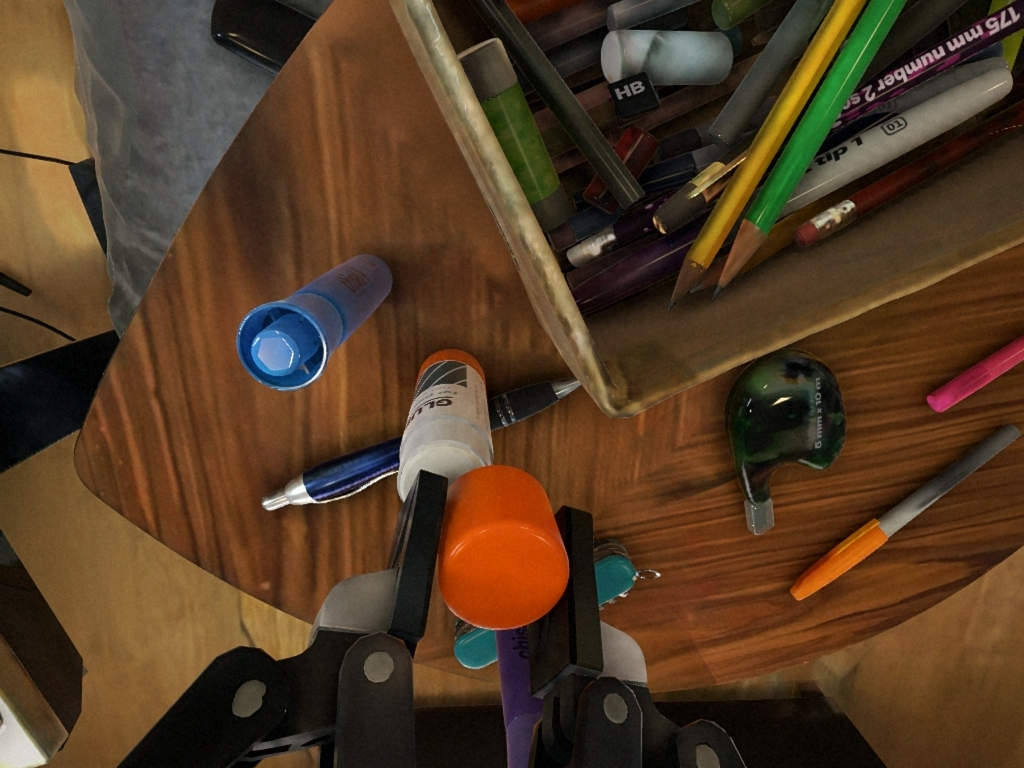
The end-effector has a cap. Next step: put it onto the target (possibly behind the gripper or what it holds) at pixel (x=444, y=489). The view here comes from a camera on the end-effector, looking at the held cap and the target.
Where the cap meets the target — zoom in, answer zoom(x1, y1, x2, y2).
zoom(370, 350, 700, 680)
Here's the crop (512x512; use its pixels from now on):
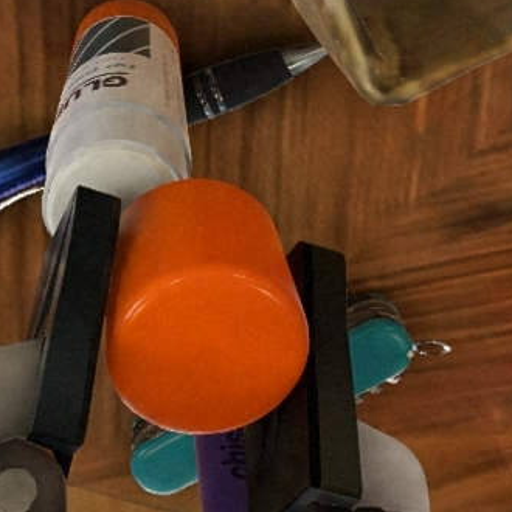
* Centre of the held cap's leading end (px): [192, 254]
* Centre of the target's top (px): [114, 215]
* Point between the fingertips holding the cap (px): [193, 249]
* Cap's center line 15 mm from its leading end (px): [205, 312]
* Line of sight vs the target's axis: 27 degrees
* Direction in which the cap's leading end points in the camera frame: [-0.14, -0.33, 0.93]
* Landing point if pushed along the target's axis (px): [189, 229]
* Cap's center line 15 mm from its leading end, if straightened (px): [199, 308]
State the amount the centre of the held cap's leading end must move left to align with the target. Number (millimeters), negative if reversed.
12.3
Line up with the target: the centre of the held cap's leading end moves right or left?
Left
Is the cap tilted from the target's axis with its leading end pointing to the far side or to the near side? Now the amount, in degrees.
Near side, 3 degrees
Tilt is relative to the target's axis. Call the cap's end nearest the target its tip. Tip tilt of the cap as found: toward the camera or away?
As found, the tip is tilted 3° toward the camera.
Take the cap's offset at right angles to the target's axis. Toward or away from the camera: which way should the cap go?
Toward the camera
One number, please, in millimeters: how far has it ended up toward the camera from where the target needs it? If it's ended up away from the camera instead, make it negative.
-3.3 mm
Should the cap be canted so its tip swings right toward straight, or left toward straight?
Right
